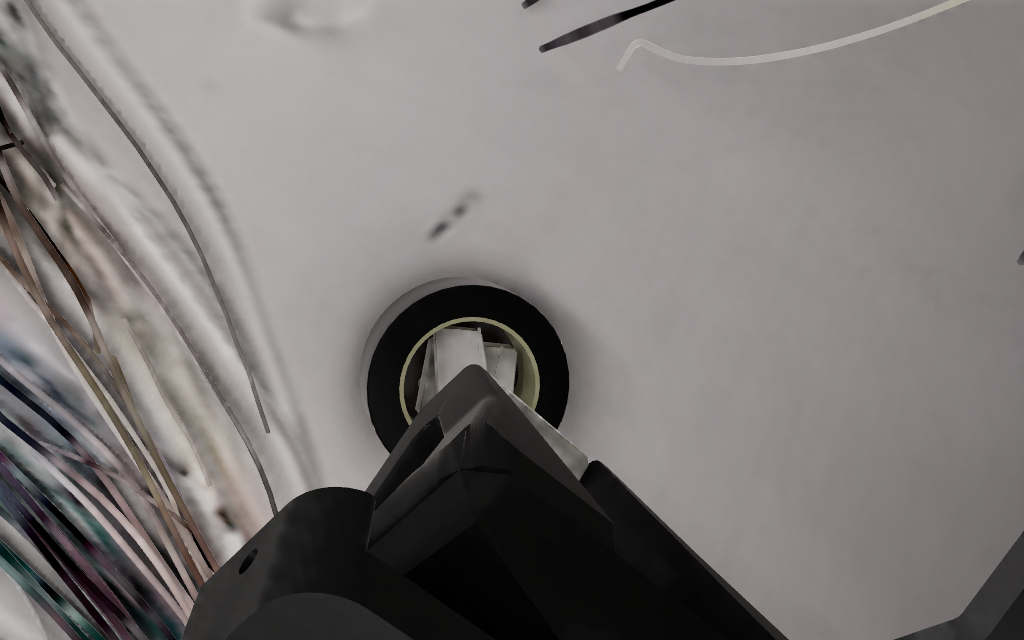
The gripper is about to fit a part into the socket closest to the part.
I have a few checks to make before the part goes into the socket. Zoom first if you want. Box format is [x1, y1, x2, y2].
[190, 150, 630, 590]
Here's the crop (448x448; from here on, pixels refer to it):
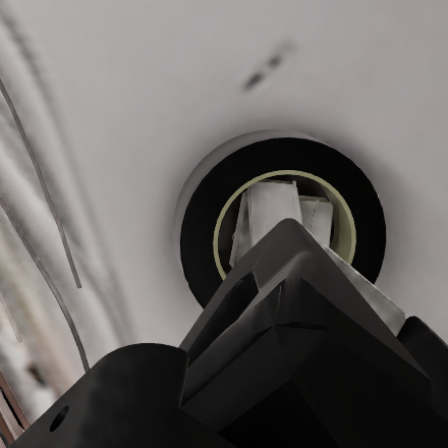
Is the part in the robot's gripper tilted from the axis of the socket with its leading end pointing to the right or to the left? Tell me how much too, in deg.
Left, 2°
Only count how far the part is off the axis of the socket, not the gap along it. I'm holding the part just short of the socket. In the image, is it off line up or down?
up
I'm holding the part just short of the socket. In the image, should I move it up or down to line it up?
down
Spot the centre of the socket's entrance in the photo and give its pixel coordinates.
(285, 242)
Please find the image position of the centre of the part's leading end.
(314, 308)
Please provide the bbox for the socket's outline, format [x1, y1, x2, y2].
[217, 174, 352, 308]
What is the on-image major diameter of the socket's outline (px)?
137 px
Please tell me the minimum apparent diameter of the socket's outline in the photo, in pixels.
130 px
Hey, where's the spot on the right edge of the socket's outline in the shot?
(352, 238)
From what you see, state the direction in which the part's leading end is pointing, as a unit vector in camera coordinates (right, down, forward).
[-0.26, -0.19, 0.95]
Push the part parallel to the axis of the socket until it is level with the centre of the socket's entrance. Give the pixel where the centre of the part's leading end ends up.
(229, 205)
